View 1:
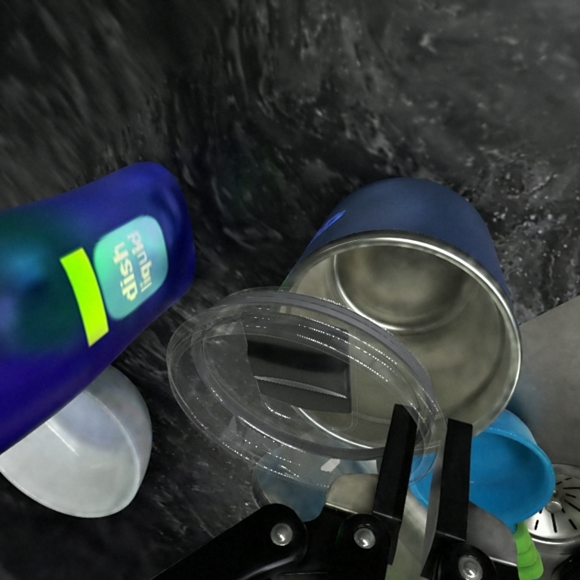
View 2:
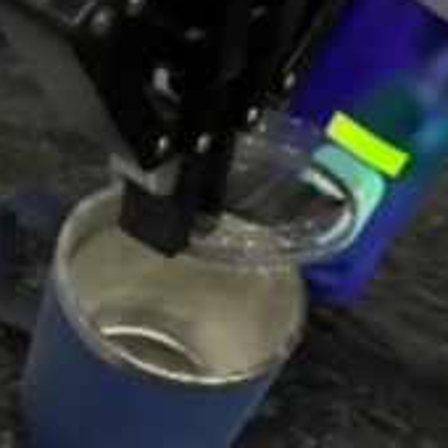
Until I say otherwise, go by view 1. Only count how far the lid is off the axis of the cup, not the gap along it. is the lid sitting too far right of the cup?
no

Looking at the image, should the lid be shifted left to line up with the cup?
No

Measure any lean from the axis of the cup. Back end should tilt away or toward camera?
toward

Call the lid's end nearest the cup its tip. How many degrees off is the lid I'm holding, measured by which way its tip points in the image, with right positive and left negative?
2°
